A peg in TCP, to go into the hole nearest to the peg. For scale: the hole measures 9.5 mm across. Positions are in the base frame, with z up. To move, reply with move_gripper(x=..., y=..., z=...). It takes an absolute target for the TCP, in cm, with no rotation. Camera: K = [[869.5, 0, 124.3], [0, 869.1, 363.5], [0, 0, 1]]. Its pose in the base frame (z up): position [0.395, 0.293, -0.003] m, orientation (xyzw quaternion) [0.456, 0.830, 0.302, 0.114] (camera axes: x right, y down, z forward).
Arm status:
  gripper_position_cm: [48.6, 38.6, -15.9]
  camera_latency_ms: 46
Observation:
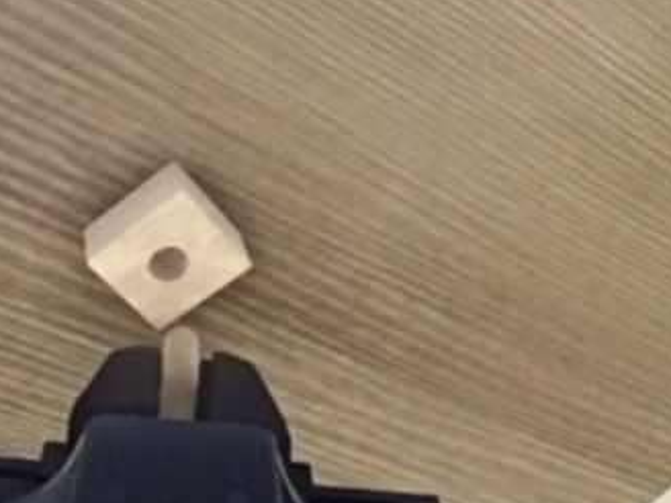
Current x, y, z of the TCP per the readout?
[48.6, 38.6, -15.9]
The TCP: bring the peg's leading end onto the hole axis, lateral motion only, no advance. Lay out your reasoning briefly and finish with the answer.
Now at [48.6, 38.6, -15.9]
Move by [-1.5, -1.4, 0.0]
x: 48.6 - 1.5 = 47.1
y: 38.6 - 1.4 = 37.2
z: -15.9 + 0.0 = -15.9
=> move_gripper(x=47.1, y=37.2, z=-15.9)
